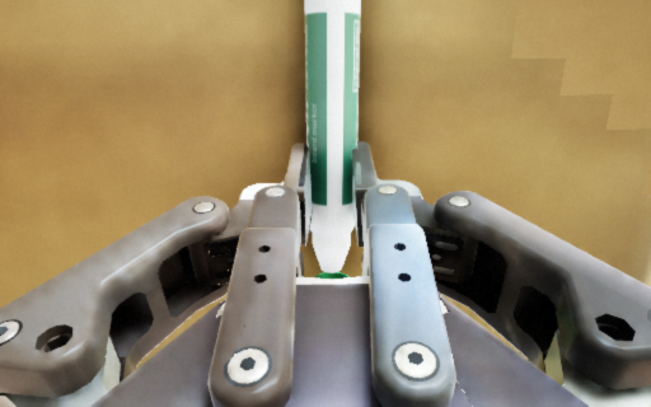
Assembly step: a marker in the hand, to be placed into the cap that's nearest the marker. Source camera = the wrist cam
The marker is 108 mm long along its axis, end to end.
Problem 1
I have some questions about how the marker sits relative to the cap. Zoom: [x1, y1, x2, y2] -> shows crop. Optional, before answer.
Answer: [220, 150, 380, 310]
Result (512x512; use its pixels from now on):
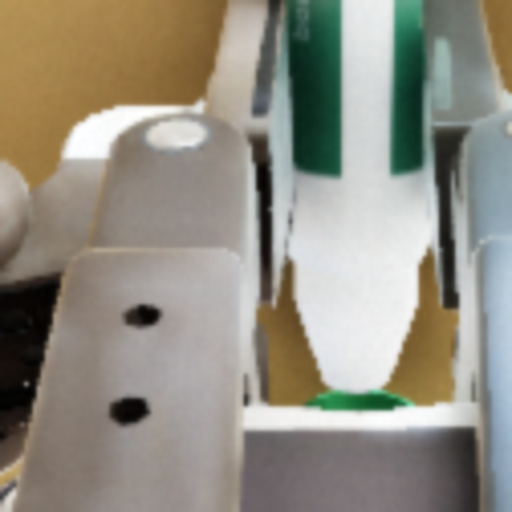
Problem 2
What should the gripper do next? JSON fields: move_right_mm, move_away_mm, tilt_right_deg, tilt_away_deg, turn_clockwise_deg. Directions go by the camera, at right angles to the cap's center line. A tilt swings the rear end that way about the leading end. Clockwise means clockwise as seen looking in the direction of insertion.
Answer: {"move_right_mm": 0.5, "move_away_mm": -0.3, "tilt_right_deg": 0, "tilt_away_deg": -1, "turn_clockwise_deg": 0}
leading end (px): [356, 376]
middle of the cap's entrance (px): [359, 419]
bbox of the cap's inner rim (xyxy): [300, 391, 418, 450]
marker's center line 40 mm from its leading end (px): [357, 55]
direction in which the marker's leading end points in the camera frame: [0.00, 0.95, 0.31]
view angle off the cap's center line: 60.7°
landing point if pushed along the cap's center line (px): [355, 418]
